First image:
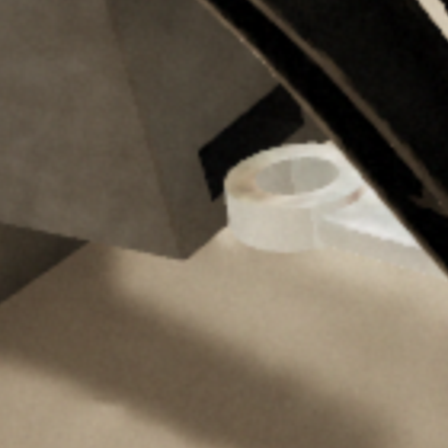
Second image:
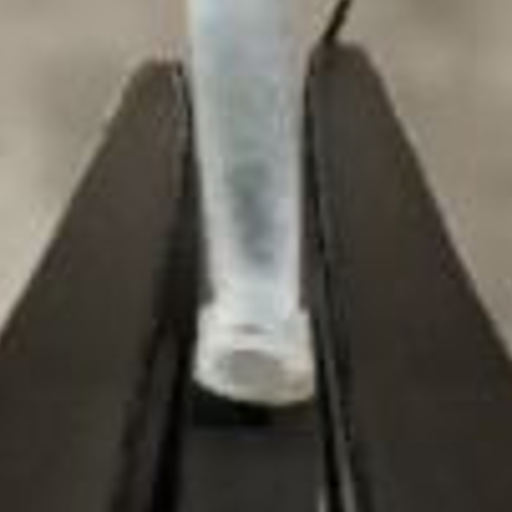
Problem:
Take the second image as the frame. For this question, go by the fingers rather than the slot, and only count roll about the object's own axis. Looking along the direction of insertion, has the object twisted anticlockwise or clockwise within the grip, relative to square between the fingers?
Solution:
clockwise
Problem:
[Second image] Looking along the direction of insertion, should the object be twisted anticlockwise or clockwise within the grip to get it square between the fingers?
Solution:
anticlockwise
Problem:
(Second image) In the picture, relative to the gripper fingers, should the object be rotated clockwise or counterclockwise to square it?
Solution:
It should be rotated counterclockwise.
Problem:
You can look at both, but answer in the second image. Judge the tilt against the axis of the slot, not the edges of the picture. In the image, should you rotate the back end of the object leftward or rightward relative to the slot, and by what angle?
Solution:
Leftward, 2°
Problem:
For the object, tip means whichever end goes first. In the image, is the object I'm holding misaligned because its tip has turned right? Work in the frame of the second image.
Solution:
No
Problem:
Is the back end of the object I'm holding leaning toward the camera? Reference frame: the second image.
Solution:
No.
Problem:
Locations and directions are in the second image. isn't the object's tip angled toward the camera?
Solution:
yes
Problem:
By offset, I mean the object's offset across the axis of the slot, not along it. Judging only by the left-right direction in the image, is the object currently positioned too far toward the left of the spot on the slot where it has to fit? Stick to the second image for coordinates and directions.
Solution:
No
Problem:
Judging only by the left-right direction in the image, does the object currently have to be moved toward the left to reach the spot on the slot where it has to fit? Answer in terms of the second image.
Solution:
Yes
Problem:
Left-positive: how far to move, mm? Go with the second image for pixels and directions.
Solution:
6 mm
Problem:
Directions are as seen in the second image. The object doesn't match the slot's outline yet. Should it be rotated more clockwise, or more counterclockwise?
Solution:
It should be rotated more counterclockwise.
